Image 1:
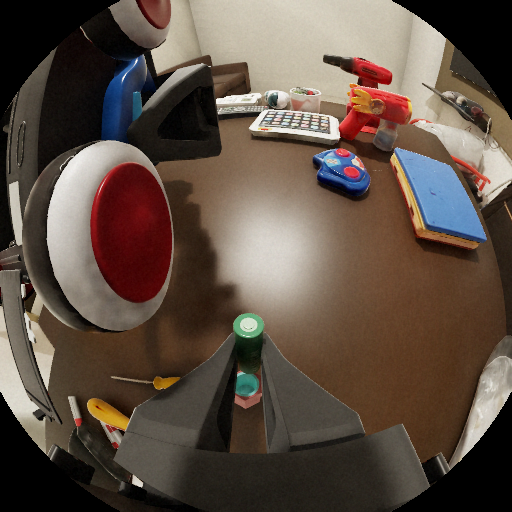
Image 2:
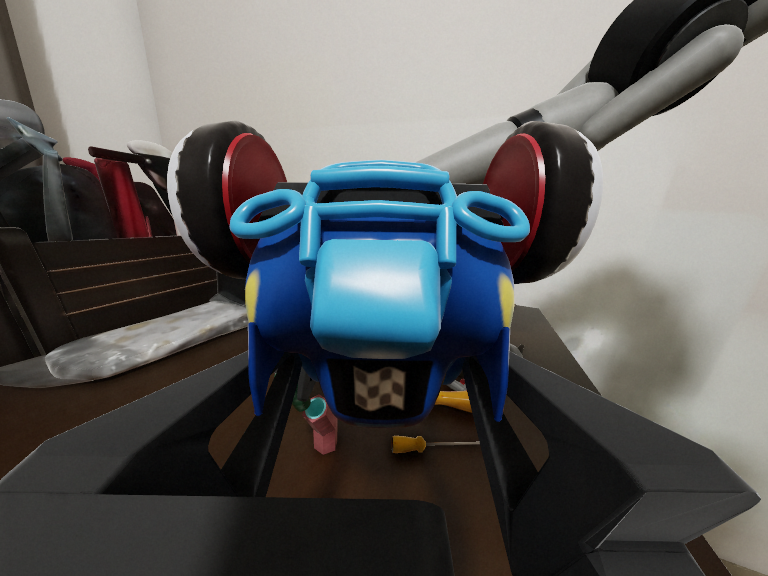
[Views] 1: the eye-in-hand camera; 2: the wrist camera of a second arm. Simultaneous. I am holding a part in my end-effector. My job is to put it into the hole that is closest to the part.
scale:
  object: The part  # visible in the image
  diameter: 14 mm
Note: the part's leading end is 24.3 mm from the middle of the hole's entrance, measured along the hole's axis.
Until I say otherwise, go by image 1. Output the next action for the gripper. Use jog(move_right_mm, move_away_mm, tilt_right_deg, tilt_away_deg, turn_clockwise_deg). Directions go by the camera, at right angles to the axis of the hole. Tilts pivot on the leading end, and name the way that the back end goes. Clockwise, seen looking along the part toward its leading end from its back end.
jog(-3.0, -6.3, 1, 0, 0)
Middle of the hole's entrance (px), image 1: [245, 383]
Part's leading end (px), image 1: [249, 364]
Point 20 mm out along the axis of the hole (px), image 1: [245, 375]
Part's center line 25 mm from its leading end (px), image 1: [249, 348]
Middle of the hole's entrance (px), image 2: [315, 407]
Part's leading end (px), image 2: [303, 403]
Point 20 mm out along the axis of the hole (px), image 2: [309, 398]
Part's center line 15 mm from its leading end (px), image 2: [297, 396]
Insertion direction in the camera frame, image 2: [0.10, 0.74, 0.66]
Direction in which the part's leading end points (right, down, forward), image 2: [0.08, 0.75, 0.66]
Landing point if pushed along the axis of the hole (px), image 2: [311, 414]
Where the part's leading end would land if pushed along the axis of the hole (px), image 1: [249, 376]
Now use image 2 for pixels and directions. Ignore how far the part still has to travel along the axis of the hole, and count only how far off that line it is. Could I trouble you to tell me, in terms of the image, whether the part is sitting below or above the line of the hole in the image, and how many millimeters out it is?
Below, 6 mm
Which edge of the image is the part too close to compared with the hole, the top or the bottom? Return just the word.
bottom
